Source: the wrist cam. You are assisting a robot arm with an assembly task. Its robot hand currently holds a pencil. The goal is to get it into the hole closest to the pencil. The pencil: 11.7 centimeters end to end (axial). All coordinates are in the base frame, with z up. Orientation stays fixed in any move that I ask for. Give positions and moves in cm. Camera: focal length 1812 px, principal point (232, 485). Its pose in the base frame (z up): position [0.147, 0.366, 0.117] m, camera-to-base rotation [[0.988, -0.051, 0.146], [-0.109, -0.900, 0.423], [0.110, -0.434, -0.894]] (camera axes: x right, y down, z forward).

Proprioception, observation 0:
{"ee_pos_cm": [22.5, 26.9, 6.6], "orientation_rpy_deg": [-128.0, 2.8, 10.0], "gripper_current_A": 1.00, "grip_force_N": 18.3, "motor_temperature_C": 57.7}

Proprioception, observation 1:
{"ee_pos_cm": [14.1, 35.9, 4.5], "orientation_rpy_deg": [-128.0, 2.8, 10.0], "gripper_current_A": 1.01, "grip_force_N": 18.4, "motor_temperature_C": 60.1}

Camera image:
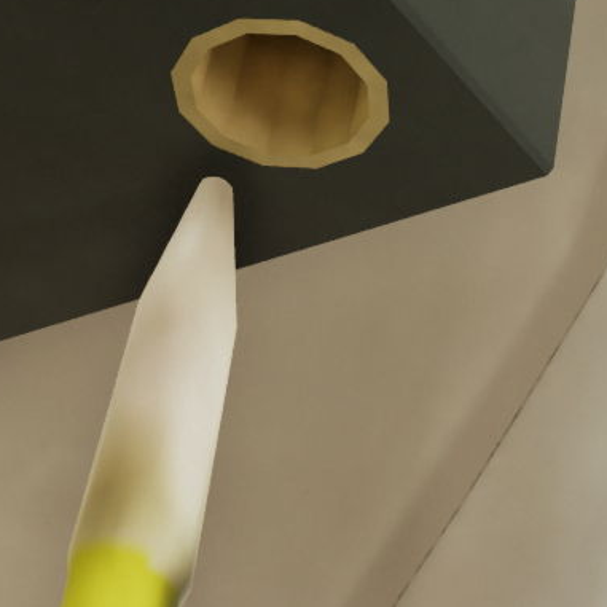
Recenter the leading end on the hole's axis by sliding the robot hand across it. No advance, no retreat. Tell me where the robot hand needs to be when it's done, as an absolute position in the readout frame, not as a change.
[14.3, 35.8, 5.3]

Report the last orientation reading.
[-128.0, 2.8, 10.0]
